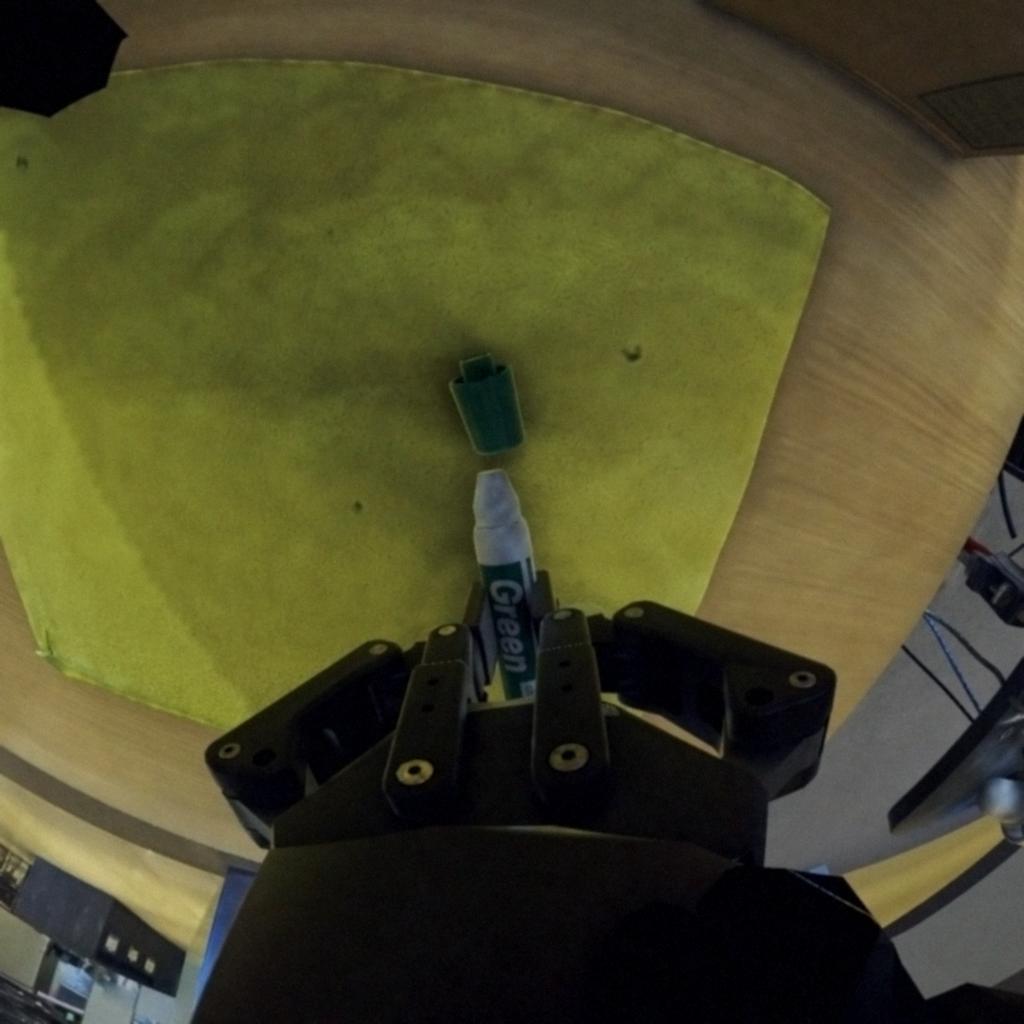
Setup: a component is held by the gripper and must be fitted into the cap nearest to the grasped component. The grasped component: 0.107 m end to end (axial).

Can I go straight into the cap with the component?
Not yet. Swing the component's tail end 7.1 degrees to the right and 15.9 degrees away from the viewer, pivoting on its leading end. Move the component 5 mm to the right and 2 mm away from the viewer. Then slide it straight in.
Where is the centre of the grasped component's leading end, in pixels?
x=490, y=471
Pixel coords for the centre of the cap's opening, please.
x=500, y=443
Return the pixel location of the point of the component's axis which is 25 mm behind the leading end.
x=503, y=548
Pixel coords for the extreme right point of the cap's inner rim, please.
x=522, y=437
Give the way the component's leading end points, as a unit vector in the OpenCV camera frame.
[-0.16, -0.97, -0.19]
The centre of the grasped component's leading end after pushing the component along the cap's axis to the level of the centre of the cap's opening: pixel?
x=484, y=450
